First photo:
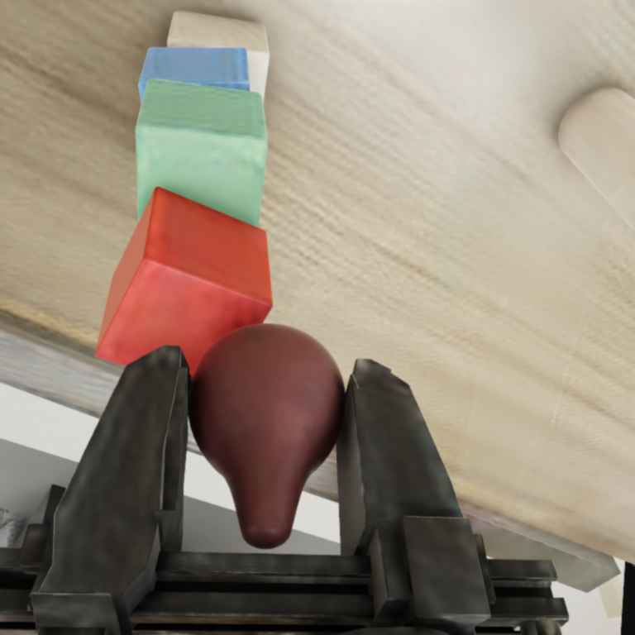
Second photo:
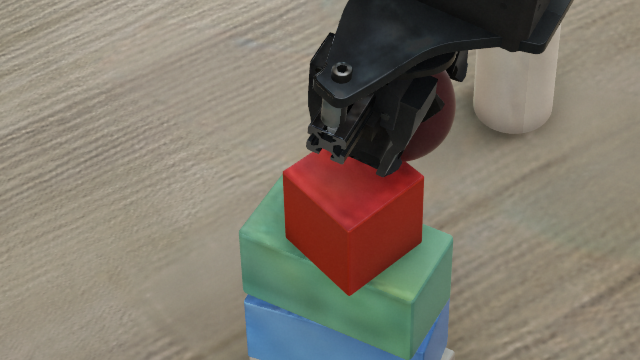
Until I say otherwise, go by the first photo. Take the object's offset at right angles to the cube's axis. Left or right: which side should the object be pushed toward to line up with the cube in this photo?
left
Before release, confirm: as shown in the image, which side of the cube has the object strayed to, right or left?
Right
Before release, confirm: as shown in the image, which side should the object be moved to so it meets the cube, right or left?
Left
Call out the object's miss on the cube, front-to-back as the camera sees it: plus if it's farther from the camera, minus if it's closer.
+6.3 mm
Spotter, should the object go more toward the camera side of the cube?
Yes
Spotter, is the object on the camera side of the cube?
No
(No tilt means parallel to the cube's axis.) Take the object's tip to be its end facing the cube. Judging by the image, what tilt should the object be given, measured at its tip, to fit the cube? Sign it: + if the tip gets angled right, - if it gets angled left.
-3.1°
